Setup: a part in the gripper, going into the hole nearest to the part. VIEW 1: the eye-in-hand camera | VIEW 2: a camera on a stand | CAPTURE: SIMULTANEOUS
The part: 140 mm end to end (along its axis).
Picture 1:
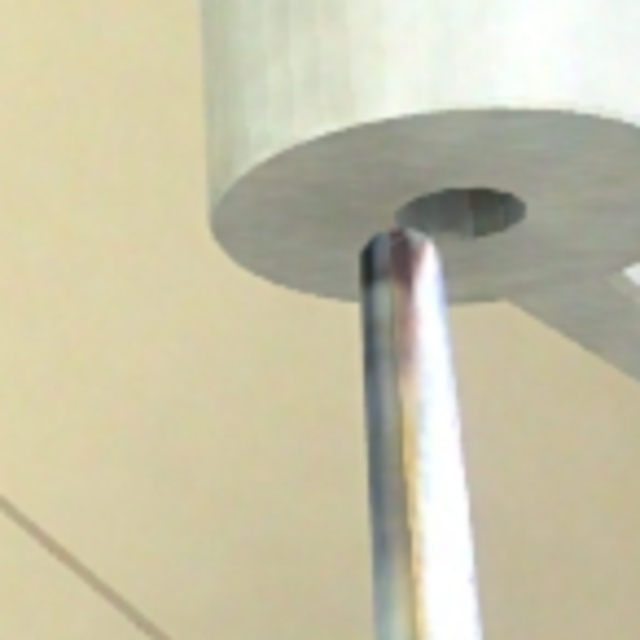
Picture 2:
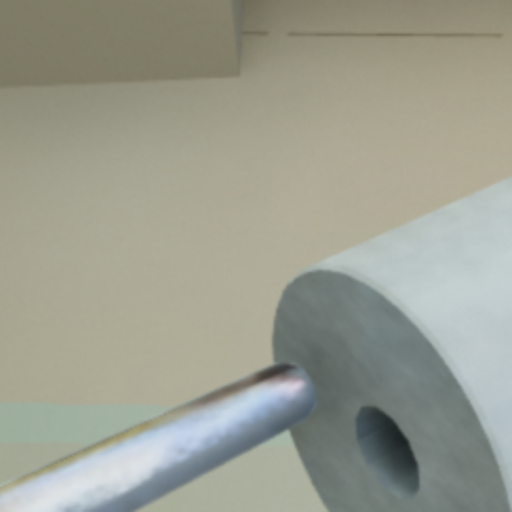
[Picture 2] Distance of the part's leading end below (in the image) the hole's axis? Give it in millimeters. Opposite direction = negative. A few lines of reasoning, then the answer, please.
Leading end at (305,384), hole at (387,452)
Gap along the axis ≈ 5.6 mm
Pushed straight in, it lands at (346,364)
Its miss has a component of 97.7 px toward the top of the picture
Scale that way ≈ 9.02 px/mm
Offset = 97.7 / 9.02 = 10.8 mm
Answer: -10.8
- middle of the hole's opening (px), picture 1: (460,214)
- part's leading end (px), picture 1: (397,236)
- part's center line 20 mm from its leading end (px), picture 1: (414,460)
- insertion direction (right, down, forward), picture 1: [-0.03, -0.92, 0.39]
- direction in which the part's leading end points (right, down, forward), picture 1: [-0.04, -0.92, 0.39]
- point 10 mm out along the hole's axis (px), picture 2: (314,491)
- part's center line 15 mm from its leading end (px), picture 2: (188,441)
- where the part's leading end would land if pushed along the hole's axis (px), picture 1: (393,176)
